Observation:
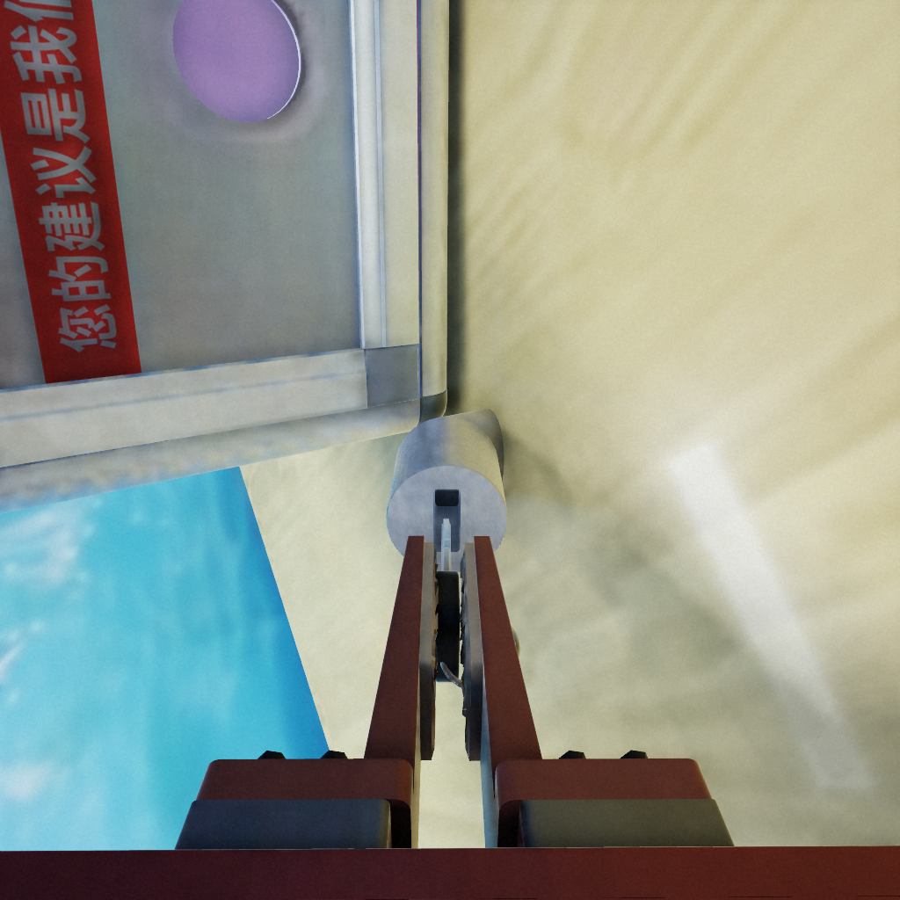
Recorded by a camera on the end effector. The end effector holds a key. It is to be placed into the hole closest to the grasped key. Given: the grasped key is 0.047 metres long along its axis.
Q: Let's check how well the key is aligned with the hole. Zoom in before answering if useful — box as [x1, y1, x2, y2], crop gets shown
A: [250, 400, 590, 740]
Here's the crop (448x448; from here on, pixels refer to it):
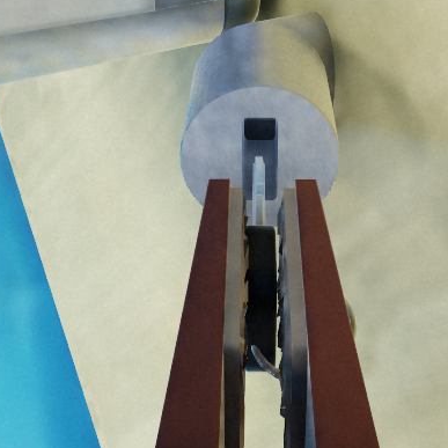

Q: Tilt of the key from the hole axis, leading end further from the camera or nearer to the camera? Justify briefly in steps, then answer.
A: Leading end at (258, 157)
30 mm back along its center line: (259, 274)
If it were straight, that would be at (258, 241)
The difference has a component of 34.6 px further from the camera
At about 5.33 px/mm, that's 34.6 / 5.33 = 6.5 mm
Its tail end leans asin(6.5 / 30) = 13° that way, so its leading end points nearer to the camera
So: Nearer

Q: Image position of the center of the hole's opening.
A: (259, 159)

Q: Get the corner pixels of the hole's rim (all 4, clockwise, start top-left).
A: (241, 117), (278, 117), (277, 200), (242, 200)

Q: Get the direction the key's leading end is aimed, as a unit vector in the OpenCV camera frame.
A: [-0.01, -0.55, 0.83]

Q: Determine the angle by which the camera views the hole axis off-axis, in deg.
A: 27

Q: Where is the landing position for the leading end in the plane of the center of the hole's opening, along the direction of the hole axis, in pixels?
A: (258, 156)

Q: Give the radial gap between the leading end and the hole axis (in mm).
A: 0.7
